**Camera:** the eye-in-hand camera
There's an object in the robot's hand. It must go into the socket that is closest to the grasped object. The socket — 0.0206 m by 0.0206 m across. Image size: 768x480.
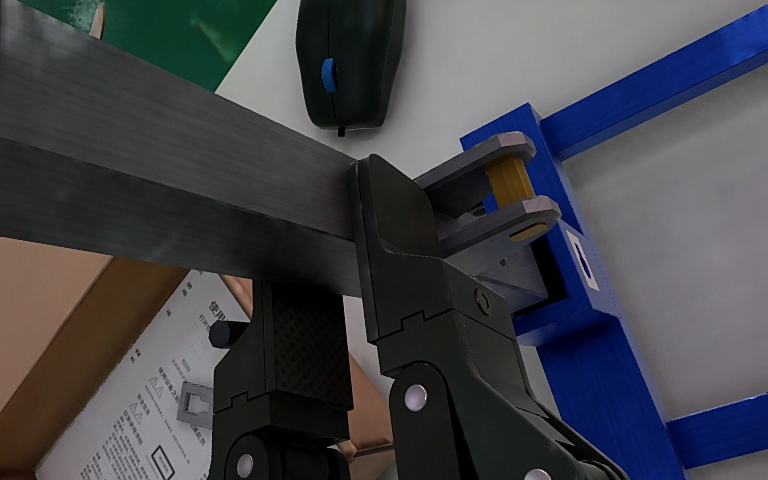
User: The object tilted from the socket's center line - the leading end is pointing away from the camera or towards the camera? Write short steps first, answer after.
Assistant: If it were straight, the object would be seen about 20° from end-on
It's seen about 24° from end-on
Its rear end leans 24 - 20 = 4° away from the camera, so its leading end points towards the camera
Answer: towards
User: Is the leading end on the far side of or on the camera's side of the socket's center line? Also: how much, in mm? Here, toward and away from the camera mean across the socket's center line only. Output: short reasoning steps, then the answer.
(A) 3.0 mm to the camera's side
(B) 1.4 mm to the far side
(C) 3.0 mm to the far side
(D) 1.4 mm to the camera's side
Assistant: Leading end at (510,280), socket at (526,278)
Gap along the axis ≈ 4.5 mm
Pushed straight in, it lands at (515,282)
Its miss has a component of 9.1 px away from the camera
Scale that way ≈ 3.01 px/mm
Offset = 9.1 / 3.01 = 3.0 mm
Answer: C
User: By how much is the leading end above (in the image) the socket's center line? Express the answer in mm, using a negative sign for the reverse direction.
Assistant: -2.1
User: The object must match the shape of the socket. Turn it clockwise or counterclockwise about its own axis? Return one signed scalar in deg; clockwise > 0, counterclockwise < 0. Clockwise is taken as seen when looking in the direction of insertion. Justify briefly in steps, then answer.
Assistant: Across its leading end, its midline runs from (500,251) to (521,310)
Matched to the socket, that would run from (500,251) to (521,309)
So it's rolled about 0°
Answer: 0
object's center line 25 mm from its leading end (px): (476,269)
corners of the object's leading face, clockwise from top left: (473,263), (528,239), (550,298), (492,321)
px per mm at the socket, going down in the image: 3.1
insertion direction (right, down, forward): [0.50, 0.17, 0.85]
